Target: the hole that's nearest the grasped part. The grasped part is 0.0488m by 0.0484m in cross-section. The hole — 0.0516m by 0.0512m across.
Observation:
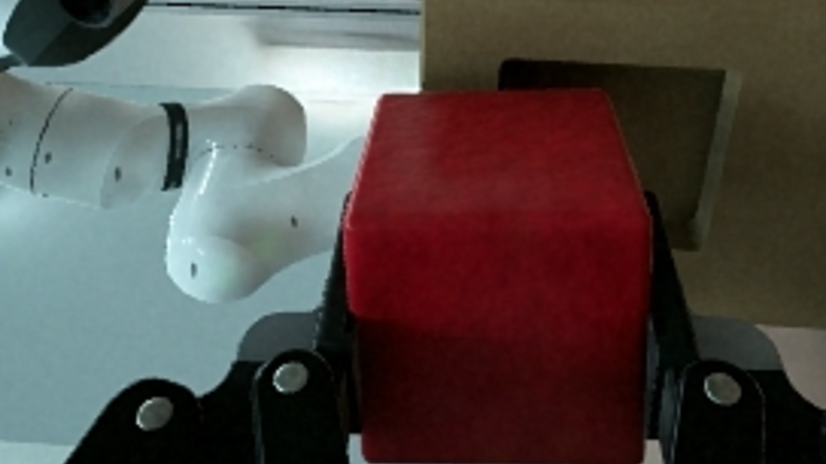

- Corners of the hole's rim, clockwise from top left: (499, 57), (744, 70), (704, 251), (488, 238)
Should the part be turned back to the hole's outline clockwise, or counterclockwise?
clockwise
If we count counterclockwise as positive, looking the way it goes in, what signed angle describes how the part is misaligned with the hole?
4°
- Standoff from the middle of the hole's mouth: 10 mm
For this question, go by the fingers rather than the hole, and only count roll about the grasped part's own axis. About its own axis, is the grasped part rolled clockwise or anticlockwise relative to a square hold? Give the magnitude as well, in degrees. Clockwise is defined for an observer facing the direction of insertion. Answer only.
Anticlockwise, 1°
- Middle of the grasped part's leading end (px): (494, 190)
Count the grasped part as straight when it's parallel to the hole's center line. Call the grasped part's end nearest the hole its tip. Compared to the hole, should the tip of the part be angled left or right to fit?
Right.
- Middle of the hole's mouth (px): (607, 160)
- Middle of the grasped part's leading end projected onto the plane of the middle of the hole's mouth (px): (494, 161)
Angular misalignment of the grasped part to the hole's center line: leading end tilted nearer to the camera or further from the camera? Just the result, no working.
Further
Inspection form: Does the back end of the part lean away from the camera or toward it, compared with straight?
The back end leans 11° toward the camera.
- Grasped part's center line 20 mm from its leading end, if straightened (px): (493, 259)
